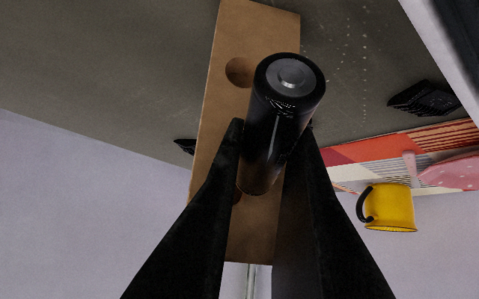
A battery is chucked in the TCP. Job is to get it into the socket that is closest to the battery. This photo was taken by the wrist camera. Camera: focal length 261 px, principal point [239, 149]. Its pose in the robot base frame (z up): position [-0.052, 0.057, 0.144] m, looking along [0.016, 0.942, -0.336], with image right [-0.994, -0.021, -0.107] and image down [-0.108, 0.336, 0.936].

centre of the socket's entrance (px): [230, 183]
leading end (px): [253, 178]
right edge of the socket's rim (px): [250, 184]
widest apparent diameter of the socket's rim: 42 px
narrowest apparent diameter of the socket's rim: 40 px
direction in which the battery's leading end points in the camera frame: [-0.09, 0.47, 0.88]
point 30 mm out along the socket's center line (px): [246, 168]
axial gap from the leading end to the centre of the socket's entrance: 4.9 mm
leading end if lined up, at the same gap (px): [232, 181]
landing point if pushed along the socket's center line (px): [251, 180]
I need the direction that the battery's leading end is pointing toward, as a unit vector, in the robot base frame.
[0.05, 0.99, 0.15]
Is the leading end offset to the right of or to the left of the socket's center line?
right
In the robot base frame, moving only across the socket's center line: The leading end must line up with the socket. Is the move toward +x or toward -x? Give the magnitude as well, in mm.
9.8 mm +x
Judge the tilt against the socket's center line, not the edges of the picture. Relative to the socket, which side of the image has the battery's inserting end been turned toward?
Right
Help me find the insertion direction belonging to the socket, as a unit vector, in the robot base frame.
[0.21, 0.98, 0.00]
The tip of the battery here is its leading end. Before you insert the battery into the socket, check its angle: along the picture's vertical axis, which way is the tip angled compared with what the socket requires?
Down
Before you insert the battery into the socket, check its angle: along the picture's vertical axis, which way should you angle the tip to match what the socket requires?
Up
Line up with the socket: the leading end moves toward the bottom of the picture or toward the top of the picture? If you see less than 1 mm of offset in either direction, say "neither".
down
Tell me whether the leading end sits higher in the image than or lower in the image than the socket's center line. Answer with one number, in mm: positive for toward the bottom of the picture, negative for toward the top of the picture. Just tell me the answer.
-2.0
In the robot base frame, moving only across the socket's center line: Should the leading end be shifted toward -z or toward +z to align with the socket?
+z
